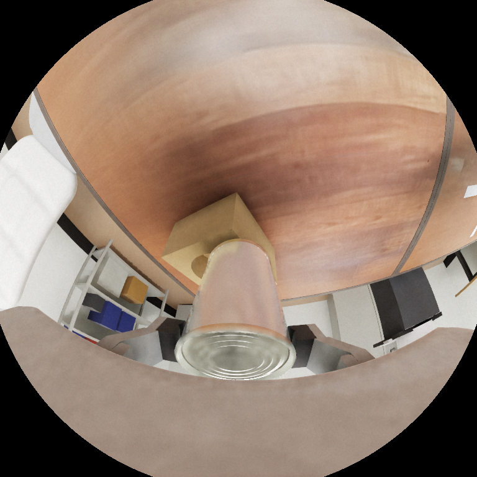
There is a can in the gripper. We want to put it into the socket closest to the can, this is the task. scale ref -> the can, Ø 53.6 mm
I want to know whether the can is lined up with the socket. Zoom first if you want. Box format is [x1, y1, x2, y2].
[120, 197, 400, 477]
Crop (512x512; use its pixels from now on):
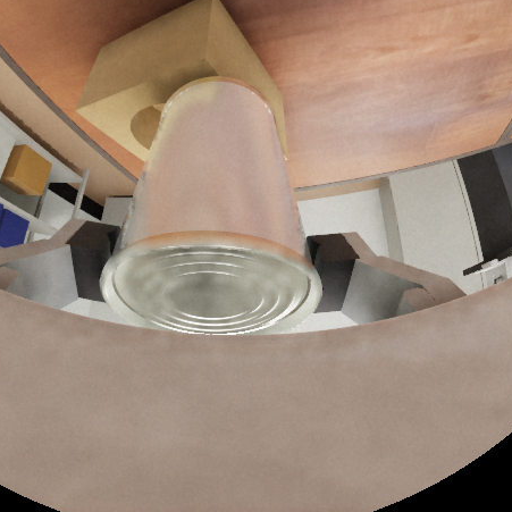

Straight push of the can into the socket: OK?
No. Tilt the can's back end 27° farther from the camera, pivoting on its leading end. Move the can 17.3 mm left and 27.7 mm farther from the camera. Then slide it straight in.

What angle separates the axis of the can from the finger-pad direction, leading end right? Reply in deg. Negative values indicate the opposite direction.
0

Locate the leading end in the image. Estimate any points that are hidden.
(217, 130)

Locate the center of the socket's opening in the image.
(182, 135)

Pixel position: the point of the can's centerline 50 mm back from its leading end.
(214, 206)

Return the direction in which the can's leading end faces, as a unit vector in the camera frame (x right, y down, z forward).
[0.02, -0.34, 0.94]

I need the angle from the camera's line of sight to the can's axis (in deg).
30°

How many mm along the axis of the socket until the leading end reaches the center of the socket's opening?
12.2 mm

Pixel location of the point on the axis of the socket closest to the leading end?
(179, 155)

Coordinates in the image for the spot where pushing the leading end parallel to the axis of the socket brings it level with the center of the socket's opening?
(219, 109)
